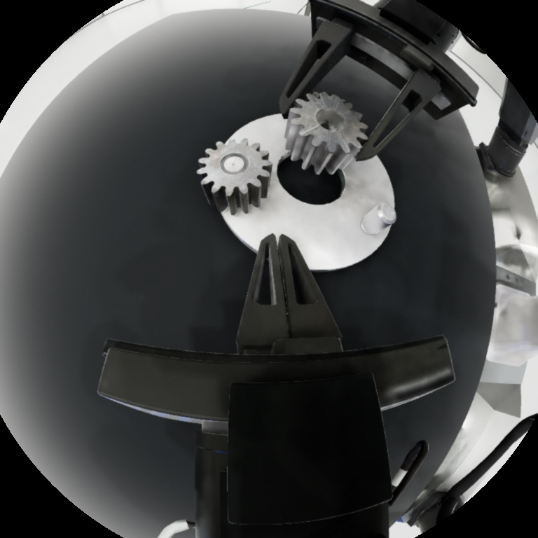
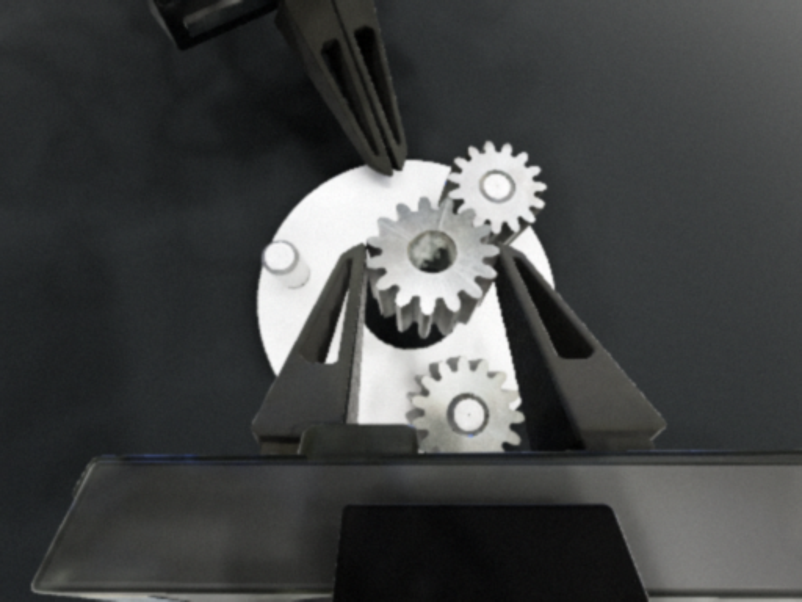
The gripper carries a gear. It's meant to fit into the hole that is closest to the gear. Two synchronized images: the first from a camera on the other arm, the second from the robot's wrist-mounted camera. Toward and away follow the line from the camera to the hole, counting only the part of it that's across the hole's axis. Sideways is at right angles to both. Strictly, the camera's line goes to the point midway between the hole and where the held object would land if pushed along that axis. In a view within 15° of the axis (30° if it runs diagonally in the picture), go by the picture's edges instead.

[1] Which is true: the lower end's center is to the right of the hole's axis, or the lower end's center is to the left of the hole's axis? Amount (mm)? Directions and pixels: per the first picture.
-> 4 mm left

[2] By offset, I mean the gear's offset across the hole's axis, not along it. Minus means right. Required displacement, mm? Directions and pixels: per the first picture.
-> -4 mm

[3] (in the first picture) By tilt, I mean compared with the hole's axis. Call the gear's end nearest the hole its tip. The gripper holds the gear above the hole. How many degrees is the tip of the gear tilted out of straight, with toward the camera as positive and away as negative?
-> -10°

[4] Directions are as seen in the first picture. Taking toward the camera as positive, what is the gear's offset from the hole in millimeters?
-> -3 mm

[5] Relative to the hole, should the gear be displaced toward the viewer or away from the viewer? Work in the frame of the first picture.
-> Toward the viewer
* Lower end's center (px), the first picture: x=318, y=144
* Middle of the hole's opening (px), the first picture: x=312, y=173
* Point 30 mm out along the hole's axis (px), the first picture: x=324, y=145
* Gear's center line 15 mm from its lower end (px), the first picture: x=325, y=131
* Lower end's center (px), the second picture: x=427, y=284
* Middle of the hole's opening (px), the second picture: x=410, y=294
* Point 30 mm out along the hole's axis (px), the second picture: x=418, y=276
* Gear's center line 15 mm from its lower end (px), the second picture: x=429, y=267
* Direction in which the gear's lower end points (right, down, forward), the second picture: [0.02, 0.36, 0.93]
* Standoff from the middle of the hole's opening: 26 mm
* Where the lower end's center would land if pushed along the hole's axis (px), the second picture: x=419, y=298
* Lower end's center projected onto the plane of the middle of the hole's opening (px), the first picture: x=308, y=168
